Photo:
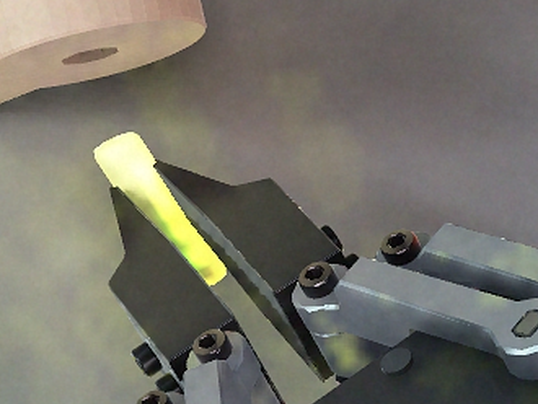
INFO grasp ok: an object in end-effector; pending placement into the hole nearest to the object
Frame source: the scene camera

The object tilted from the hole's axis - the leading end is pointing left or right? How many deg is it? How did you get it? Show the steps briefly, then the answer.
Leading end at (110, 139)
20 mm back along its center line: (174, 237)
If it were straight, that would be at (136, 253)
The difference has a component of 41.4 px right
At about 5.9 px/mm, that's 41.4 / 5.9 = 7.0 mm
Its back end leans asin(7.0 / 20) = 20° that way, so its leading end points left
Answer: 20° left
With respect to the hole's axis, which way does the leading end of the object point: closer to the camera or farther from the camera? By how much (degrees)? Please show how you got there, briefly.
If it were straight, the object would be seen about 80° from end-on
It's seen about 94° from end-on
Its back end leans 94 - 80 = 14° farther from the camera, so its leading end points closer to the camera
Answer: 14° closer
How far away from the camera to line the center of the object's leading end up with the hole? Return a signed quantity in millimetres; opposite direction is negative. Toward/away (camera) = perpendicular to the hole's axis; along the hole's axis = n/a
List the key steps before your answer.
Leading end at (110, 139), hole at (89, 56)
Gap along the axis ≈ 16.2 mm
Pushed straight in, it lands at (89, 48)
Its miss has a component of 7.5 px closer to the camera
Scale that way ≈ 1.19 px/mm
Offset = 7.5 / 1.19 = 6.3 mm
Answer: +6.3
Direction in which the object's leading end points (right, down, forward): [-0.55, -0.83, -0.07]
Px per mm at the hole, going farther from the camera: 1.2
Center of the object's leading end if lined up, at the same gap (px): (110, 146)
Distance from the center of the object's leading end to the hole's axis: 6.3 mm
